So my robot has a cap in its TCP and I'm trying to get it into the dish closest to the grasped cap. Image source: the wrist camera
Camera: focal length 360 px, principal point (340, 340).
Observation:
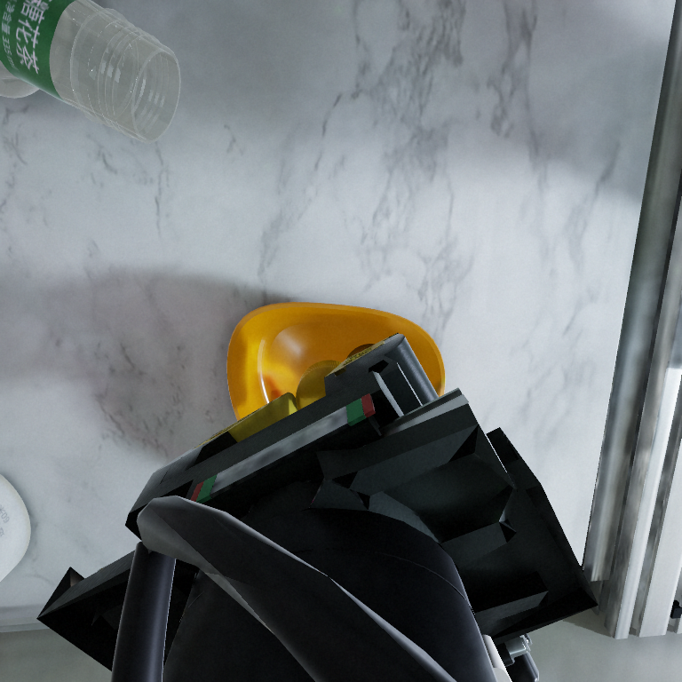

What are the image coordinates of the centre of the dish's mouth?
(332, 398)
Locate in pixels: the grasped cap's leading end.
(330, 390)
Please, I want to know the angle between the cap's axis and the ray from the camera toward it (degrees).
21
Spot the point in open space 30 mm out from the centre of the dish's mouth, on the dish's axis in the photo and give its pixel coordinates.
(334, 427)
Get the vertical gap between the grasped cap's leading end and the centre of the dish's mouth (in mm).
6
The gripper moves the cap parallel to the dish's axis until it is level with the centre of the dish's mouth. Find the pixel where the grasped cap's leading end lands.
(329, 385)
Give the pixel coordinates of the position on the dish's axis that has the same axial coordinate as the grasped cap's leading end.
(332, 403)
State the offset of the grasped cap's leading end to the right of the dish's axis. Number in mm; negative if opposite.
-1
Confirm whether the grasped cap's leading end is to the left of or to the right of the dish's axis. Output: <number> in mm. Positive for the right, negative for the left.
-1
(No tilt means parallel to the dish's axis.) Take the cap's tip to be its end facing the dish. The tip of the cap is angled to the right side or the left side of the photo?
It is angled to the right side.
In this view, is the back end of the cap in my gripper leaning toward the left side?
Yes
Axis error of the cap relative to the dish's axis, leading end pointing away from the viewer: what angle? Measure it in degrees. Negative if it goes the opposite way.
1
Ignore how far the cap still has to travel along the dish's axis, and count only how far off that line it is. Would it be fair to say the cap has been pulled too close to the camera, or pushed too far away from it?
pulled
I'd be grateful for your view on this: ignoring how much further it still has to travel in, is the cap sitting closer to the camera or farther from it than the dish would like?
closer
